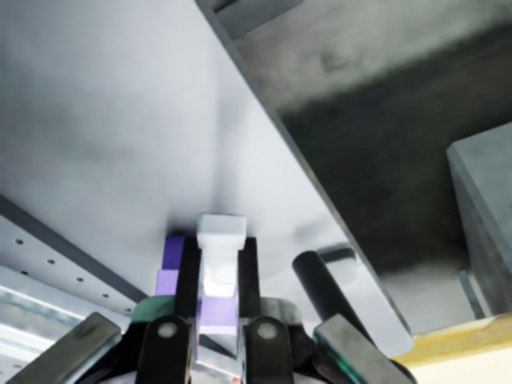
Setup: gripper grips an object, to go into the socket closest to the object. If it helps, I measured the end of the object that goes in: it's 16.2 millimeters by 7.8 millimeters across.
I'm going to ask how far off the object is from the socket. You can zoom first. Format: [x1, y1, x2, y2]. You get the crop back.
[180, 220, 280, 320]
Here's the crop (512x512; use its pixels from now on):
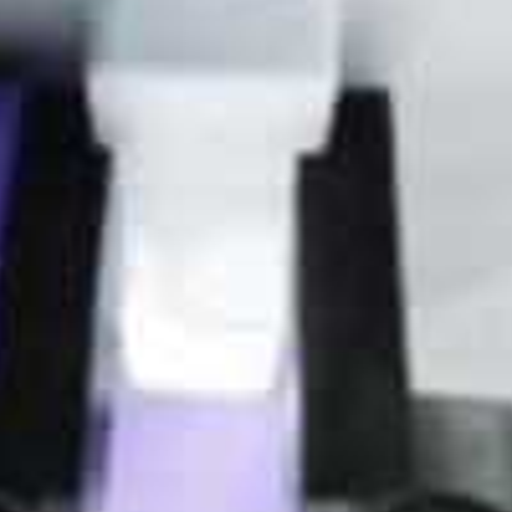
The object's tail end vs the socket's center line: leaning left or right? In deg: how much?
left, 1°
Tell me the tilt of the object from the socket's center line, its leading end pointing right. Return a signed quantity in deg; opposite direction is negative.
1
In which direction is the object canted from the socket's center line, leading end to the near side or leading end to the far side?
far side
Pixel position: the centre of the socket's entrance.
(182, 351)
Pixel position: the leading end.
(204, 354)
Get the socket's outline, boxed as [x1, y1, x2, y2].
[104, 312, 259, 391]
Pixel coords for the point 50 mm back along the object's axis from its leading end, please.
(210, 265)
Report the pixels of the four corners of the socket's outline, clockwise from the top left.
(108, 312), (259, 316), (258, 391), (104, 388)
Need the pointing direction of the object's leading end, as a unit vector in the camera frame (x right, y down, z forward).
[-0.09, 0.37, 0.92]
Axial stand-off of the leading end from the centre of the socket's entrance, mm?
0.9 mm
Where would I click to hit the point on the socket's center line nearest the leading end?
(183, 349)
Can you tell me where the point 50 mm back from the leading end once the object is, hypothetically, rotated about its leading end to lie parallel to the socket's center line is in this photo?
(226, 183)
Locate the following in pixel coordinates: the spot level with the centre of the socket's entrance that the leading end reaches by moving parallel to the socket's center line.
(203, 356)
